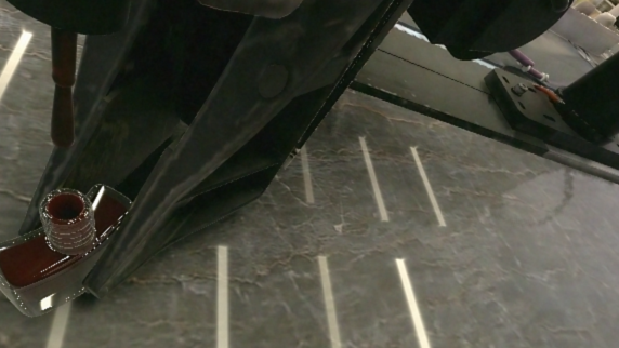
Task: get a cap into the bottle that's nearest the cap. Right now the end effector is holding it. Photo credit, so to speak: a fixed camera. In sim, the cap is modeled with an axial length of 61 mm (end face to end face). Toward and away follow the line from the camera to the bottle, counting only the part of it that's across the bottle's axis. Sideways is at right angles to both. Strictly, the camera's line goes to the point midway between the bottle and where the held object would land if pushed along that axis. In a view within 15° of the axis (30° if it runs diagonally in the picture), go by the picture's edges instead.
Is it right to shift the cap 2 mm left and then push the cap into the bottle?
Not yet. Swing the cap's tail end 7 degrees left, pivoting on its leading end. Then make that move, and guide it straight in.
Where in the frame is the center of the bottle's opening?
(65, 206)
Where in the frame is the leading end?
(62, 142)
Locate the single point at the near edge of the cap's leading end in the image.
(64, 150)
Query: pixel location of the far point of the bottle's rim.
(63, 193)
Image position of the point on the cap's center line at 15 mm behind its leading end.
(63, 69)
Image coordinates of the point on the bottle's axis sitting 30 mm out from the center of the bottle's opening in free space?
(44, 105)
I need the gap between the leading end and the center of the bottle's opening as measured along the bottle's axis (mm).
21
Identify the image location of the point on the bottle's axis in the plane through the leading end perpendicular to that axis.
(53, 145)
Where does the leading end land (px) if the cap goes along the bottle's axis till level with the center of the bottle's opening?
(73, 203)
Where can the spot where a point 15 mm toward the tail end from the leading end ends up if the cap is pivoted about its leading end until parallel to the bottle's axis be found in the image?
(49, 69)
